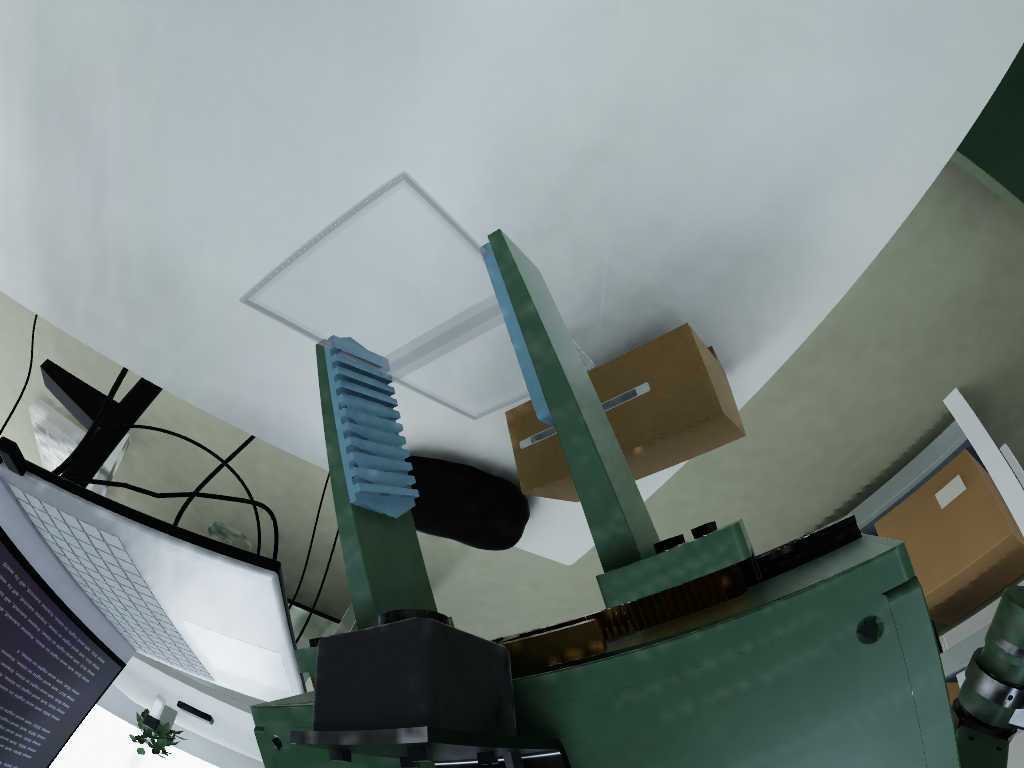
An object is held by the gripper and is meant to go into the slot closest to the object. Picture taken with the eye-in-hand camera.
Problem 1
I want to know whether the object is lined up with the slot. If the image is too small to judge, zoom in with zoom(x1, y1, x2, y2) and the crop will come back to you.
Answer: zoom(200, 130, 790, 720)
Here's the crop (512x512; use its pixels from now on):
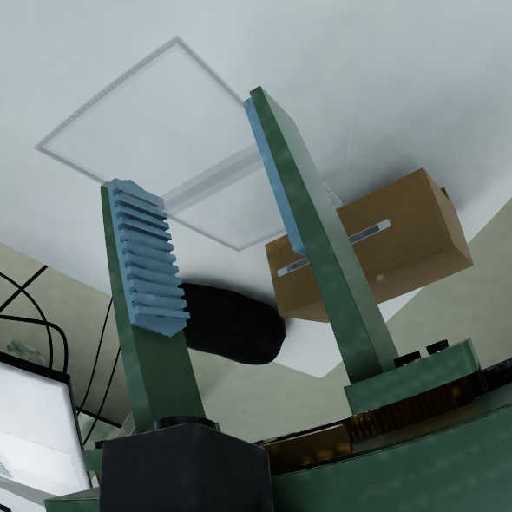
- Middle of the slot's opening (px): (330, 249)
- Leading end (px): (288, 228)
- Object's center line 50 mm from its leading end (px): (222, 183)
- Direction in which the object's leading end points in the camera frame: [0.46, 0.32, 0.83]
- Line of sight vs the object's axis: 31.8 deg
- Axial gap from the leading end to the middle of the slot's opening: 33.5 mm
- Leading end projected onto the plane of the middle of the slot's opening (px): (326, 245)
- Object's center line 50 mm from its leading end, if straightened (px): (207, 192)
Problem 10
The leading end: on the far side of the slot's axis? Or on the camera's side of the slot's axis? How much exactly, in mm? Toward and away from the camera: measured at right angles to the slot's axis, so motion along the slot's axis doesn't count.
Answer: Far side, 3.2 mm
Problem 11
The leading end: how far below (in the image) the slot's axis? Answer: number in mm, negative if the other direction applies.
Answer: -0.7
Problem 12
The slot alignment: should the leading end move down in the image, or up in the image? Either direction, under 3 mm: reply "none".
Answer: none
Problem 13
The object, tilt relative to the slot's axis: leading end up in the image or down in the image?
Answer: Down
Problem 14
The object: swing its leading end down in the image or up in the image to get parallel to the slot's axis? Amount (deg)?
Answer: Up, 5.6 deg
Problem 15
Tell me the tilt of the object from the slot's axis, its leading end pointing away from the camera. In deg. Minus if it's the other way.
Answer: 5.6
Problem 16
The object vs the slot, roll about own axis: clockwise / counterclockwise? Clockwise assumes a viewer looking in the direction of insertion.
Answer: Counterclockwise
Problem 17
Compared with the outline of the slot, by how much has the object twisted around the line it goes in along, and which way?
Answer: Anticlockwise, 2.3°.
